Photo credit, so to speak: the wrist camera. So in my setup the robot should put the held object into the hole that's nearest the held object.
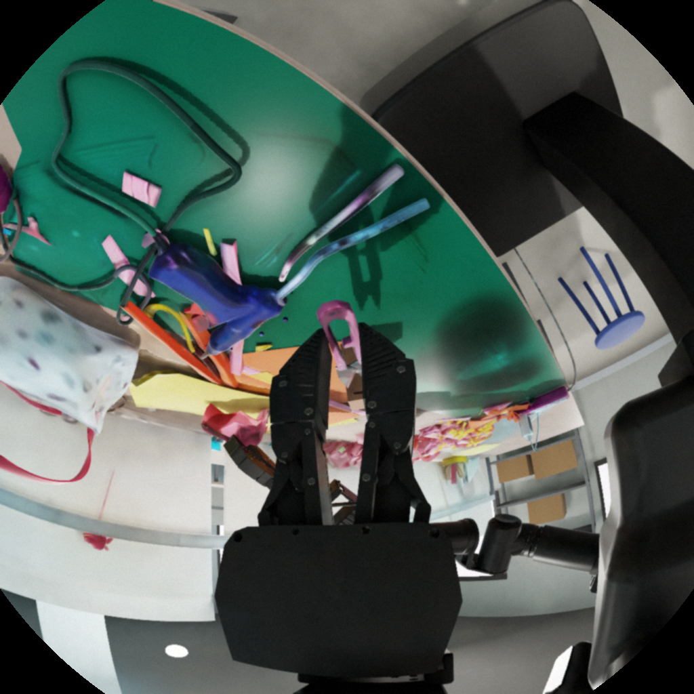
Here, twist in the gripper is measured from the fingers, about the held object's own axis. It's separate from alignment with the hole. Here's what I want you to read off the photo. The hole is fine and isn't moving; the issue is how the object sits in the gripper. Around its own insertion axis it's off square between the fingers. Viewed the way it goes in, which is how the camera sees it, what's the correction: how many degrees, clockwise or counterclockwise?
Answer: 15.0 degrees clockwise

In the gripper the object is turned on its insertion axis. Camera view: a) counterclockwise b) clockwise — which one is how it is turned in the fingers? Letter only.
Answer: a

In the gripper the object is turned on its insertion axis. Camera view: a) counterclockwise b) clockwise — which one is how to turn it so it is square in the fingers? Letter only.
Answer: b

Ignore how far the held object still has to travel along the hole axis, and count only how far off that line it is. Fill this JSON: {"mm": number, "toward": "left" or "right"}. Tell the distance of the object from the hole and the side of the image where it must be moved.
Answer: {"mm": 7, "toward": "right"}

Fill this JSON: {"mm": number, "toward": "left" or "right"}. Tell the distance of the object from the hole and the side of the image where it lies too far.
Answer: {"mm": 7, "toward": "left"}

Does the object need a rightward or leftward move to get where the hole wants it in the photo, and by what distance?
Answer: Rightward, 7 mm
